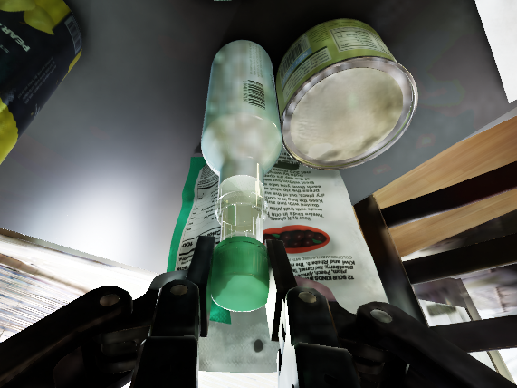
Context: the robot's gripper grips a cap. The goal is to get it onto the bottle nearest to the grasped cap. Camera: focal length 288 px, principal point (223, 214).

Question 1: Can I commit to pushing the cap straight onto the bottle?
Not yet. Tilt the cap's back end 15.9° to the far side, pivoting on its leading end. Then slide it straight on.
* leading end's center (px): (241, 256)
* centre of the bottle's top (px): (241, 243)
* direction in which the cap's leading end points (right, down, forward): [0.07, -0.60, 0.80]
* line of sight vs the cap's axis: 44.9°
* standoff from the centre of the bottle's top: 7.7 mm
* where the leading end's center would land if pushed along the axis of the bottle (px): (241, 241)
